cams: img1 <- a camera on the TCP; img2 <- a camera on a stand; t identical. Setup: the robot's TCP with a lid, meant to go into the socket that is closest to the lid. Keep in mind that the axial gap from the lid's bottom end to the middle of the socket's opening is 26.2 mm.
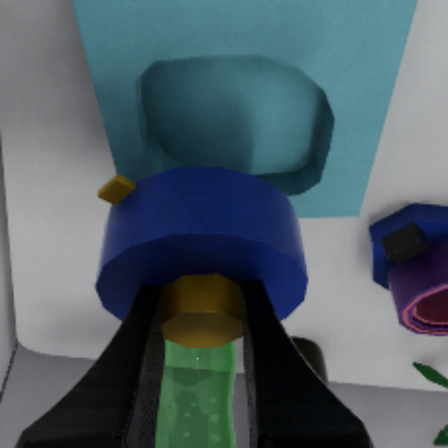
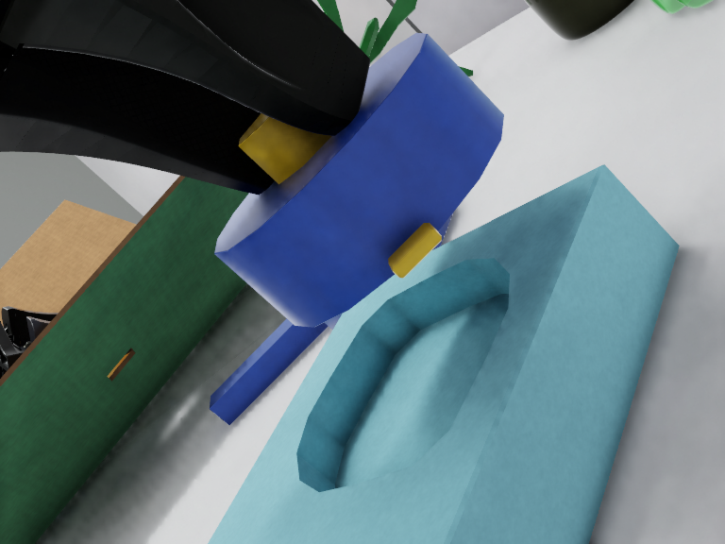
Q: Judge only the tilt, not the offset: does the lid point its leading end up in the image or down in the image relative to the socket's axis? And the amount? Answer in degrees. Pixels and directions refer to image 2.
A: 0°
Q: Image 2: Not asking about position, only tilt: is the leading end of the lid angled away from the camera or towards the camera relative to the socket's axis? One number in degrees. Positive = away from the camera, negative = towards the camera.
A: -1
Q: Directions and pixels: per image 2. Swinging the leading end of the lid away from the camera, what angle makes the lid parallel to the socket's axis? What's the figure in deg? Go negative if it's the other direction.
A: 1
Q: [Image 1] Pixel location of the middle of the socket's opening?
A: [236, 136]
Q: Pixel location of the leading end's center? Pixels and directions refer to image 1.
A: [202, 231]
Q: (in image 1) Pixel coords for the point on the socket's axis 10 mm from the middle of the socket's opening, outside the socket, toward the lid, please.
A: [237, 155]
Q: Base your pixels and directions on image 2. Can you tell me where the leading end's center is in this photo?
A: [394, 216]
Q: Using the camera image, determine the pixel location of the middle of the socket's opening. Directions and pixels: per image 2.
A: [398, 367]
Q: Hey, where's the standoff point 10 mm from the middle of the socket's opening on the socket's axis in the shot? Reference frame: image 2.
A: [369, 342]
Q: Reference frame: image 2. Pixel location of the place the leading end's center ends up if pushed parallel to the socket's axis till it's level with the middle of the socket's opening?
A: [466, 286]
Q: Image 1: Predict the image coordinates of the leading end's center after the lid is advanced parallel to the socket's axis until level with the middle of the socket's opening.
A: [203, 179]
